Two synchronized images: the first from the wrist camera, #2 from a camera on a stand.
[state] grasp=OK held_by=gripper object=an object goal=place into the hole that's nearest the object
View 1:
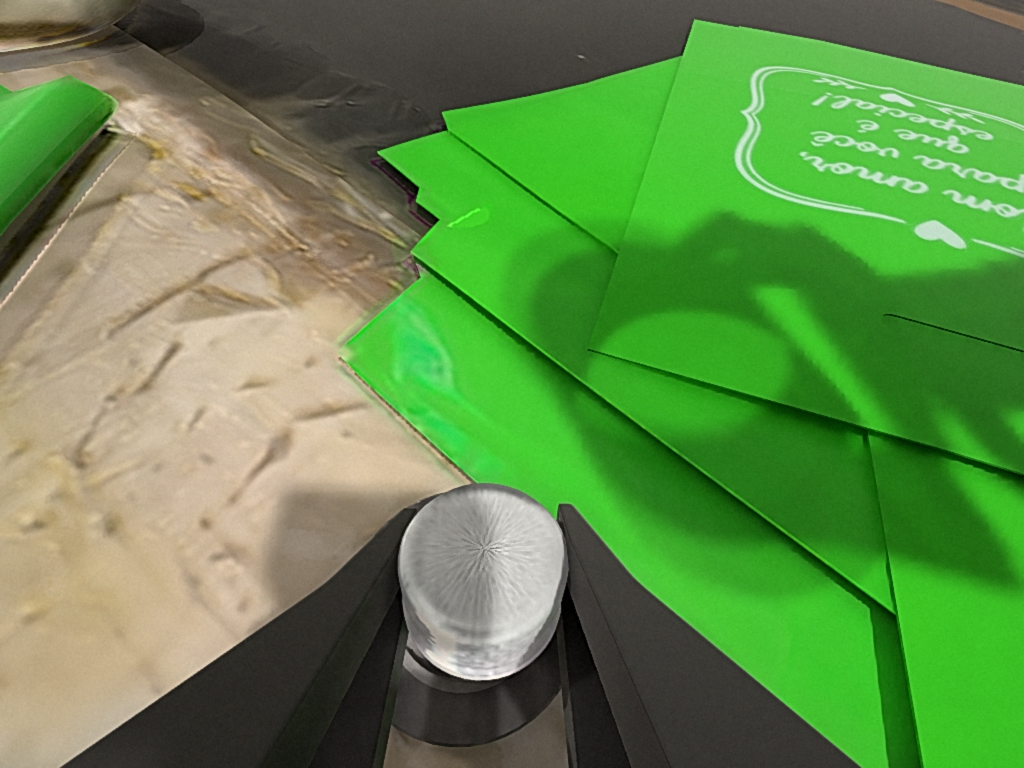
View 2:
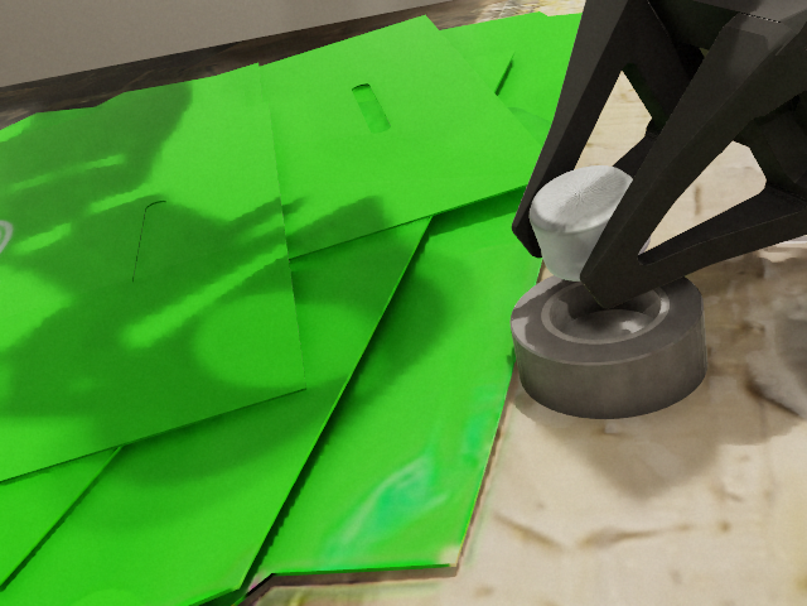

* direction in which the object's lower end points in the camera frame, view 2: [0.37, 0.74, 0.55]

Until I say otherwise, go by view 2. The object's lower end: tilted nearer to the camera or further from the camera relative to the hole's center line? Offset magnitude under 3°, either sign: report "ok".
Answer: further

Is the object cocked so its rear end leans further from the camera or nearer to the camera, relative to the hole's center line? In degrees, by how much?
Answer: nearer, 7°

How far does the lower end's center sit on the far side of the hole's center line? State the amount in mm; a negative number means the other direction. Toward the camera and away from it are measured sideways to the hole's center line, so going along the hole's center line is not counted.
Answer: +5

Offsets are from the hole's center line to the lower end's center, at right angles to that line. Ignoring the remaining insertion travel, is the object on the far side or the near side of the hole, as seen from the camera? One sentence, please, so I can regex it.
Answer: It is on the far side.

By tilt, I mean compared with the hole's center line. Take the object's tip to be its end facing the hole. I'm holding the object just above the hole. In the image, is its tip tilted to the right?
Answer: Yes

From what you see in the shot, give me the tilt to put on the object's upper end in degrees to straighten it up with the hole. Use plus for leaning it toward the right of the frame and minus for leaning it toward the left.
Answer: 9°
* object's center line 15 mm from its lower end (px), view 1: [484, 556]
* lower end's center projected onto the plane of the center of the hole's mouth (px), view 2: [603, 299]
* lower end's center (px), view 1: [483, 593]
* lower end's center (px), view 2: [596, 245]
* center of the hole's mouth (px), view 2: [604, 308]
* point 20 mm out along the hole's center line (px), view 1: [464, 577]
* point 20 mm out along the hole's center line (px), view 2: [596, 248]
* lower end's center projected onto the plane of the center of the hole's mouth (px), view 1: [481, 613]
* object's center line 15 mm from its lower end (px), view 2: [582, 204]
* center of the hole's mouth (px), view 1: [465, 600]

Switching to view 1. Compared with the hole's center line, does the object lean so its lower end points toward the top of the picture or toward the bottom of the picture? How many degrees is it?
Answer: down, 12°

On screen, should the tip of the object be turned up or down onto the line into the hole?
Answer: up
